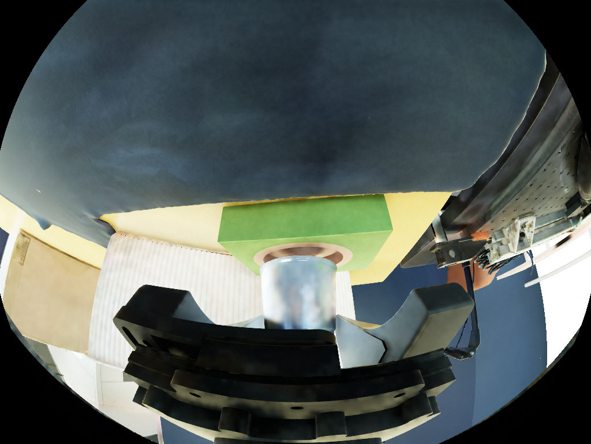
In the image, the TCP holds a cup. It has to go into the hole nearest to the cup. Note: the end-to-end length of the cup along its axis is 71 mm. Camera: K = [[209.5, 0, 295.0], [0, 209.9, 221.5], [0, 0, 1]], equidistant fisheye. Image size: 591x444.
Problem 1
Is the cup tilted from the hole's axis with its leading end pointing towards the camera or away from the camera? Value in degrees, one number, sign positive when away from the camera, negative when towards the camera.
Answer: 6.2

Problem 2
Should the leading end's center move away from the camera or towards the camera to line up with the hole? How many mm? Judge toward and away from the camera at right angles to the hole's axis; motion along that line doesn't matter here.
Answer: Can't tell exactly from this view: somewhere between 2.0 mm towards and 11.0 mm away. I'd look again from closer, or from another side.

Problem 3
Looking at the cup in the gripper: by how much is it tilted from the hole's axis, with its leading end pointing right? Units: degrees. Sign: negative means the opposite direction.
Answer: -0.7

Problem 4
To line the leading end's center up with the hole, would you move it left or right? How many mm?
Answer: 4.5 mm right

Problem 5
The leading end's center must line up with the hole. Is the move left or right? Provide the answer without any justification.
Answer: right

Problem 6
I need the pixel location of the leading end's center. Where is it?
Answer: x=298, y=270

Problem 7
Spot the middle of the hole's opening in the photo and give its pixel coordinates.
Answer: x=303, y=260

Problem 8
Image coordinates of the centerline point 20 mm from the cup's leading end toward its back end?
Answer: x=299, y=293

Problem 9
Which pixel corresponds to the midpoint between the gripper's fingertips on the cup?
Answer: x=298, y=319

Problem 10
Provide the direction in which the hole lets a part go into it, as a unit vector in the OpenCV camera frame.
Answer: [-0.02, -0.88, 0.48]

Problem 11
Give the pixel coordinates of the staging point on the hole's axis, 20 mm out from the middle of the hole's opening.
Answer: x=303, y=282

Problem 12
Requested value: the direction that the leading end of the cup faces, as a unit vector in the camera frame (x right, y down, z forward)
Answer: [-0.03, -0.82, 0.57]

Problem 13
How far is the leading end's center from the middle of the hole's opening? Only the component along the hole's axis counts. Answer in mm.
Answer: 10.2 mm

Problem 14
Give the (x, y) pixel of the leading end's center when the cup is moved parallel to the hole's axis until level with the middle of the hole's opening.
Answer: x=298, y=259
